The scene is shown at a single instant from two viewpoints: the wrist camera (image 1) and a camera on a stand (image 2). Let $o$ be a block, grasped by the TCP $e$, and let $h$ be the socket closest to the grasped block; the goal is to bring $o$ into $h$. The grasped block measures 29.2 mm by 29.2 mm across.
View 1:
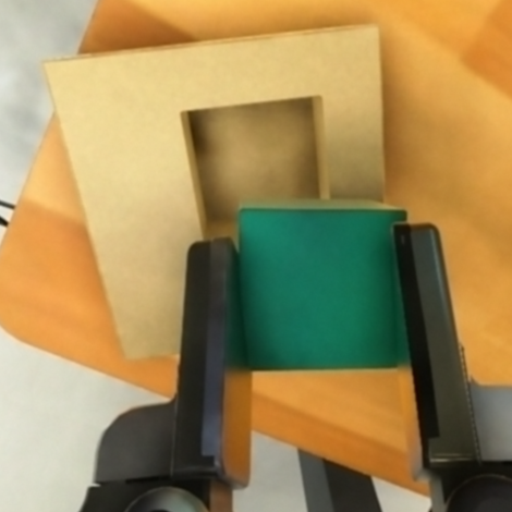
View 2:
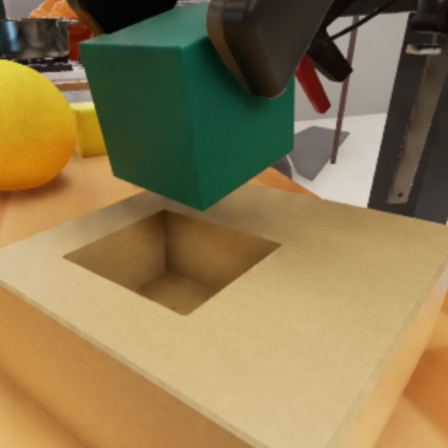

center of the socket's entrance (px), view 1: (260, 173)
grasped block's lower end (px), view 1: (304, 263)
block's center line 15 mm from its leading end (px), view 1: (312, 276)
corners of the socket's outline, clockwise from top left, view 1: (179, 111), (322, 94), (332, 228), (203, 245)
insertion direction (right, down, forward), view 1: [-0.11, -0.41, 0.91]
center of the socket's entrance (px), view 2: (172, 250)
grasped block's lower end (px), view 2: (200, 164)
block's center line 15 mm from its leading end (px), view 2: (191, 98)
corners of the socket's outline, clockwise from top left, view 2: (60, 256), (164, 209), (283, 244), (185, 317)
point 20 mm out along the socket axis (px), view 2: (170, 151)
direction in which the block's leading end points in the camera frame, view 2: [0.19, 0.78, 0.60]
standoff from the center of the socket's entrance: 11.8 mm
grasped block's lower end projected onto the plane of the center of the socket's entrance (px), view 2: (199, 213)
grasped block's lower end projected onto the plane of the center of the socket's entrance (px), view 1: (298, 244)
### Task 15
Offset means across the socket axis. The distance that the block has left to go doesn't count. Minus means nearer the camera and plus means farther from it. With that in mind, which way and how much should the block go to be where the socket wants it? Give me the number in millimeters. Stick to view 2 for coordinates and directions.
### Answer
-19.4 mm
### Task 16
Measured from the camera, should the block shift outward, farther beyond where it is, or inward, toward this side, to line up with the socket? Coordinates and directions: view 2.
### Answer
Inward
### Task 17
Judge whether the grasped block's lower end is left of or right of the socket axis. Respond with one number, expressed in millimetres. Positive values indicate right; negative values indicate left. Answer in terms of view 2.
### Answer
5.9
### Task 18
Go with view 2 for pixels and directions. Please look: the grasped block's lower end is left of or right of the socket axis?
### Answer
right
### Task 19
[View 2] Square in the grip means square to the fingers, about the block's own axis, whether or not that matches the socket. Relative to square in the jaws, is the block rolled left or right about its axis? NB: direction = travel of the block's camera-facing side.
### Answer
left
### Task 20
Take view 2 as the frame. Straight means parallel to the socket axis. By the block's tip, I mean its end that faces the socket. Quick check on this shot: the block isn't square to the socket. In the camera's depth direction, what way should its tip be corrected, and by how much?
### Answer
Toward the camera, 9.9°
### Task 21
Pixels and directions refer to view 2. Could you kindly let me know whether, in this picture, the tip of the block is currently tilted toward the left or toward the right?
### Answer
The tip is tilted toward the right.
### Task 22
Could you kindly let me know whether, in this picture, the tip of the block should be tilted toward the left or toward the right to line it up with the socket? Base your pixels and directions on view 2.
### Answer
The tip should be tilted toward the left.
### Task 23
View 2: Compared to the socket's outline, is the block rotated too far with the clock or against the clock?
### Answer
with
